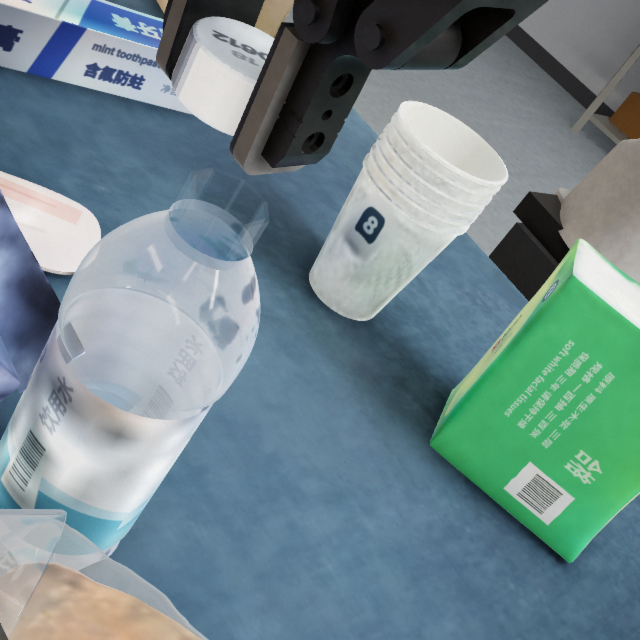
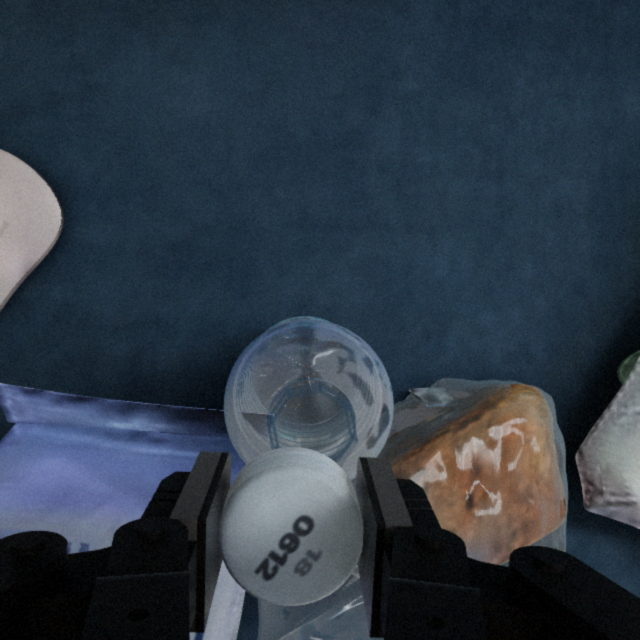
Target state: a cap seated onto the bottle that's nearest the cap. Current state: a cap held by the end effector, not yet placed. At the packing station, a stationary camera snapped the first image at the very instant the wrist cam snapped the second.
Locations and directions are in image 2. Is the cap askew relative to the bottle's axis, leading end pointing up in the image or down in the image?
up
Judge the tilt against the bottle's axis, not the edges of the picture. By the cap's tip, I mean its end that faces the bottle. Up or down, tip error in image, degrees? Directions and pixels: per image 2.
Up 3°
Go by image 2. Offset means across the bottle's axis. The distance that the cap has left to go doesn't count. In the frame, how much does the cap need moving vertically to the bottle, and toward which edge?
12.6 mm, toward the top edge
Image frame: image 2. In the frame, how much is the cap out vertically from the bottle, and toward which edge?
12.6 mm, toward the bottom edge
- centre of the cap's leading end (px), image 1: (227, 105)
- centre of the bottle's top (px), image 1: (230, 196)
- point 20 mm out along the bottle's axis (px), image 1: (263, 138)
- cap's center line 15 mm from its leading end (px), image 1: (251, 54)
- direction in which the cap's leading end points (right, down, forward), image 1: [-0.45, 0.68, 0.58]
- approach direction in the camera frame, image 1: [-0.49, 0.68, 0.54]
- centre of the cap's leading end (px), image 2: (292, 509)
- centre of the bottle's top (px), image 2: (312, 432)
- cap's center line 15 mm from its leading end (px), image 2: (291, 536)
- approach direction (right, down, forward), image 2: [-0.04, -0.03, 1.00]
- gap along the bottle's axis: 25.7 mm
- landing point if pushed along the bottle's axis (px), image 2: (292, 479)
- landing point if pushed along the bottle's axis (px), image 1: (185, 183)
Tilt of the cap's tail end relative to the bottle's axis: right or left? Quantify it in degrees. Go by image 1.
left, 2 deg
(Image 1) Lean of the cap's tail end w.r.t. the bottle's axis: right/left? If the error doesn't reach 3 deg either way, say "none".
none
